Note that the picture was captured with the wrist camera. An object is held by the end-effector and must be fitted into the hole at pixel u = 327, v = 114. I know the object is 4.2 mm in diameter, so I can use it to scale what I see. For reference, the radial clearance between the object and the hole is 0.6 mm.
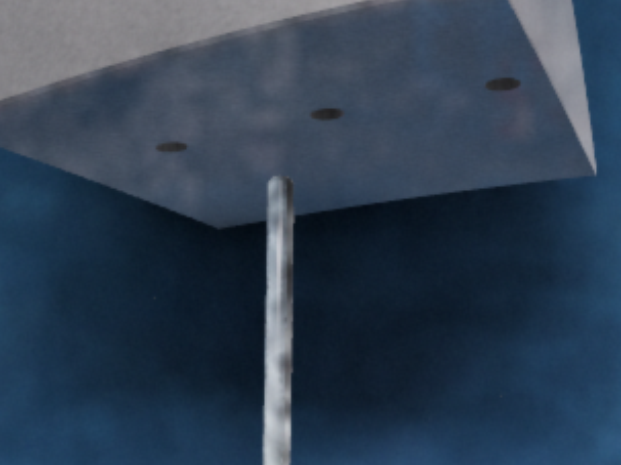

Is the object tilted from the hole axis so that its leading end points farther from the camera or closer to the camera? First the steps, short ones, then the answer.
If it were straight, the object would be seen about 74° from end-on
It's seen about 70° from end-on
Its rear end leans 74 - 70 = 4° closer to the camera, so its leading end points farther from the camera
Final answer: Farther

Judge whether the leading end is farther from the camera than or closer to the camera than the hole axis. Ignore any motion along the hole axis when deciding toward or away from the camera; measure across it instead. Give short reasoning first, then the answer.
Leading end at (281, 178), hole at (327, 114)
Gap along the axis ≈ 7.9 mm
Pushed straight in, it lands at (278, 133)
Its miss has a component of 16.1 px farther from the camera
Scale that way ≈ 2.0 px/mm
Offset = 16.1 / 2.0 = 8.0 mm
Final answer: Farther

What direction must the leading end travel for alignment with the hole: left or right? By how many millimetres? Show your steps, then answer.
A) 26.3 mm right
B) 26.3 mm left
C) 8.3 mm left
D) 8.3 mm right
Leading end at (281, 178), hole at (327, 114)
Gap along the axis ≈ 7.9 mm
Pushed straight in, it lands at (278, 133)
Its miss has a component of 50.6 px left
Scale that way ≈ 6.13 px/mm
Offset = 50.6 / 6.13 = 8.3 mm
Final answer: D
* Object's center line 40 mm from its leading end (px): (277, 415)
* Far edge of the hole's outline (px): (327, 120)
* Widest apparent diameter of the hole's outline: 34 px
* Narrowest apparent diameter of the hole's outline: 11 px
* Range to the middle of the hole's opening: 16.5 cm
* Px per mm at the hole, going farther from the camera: 2.1
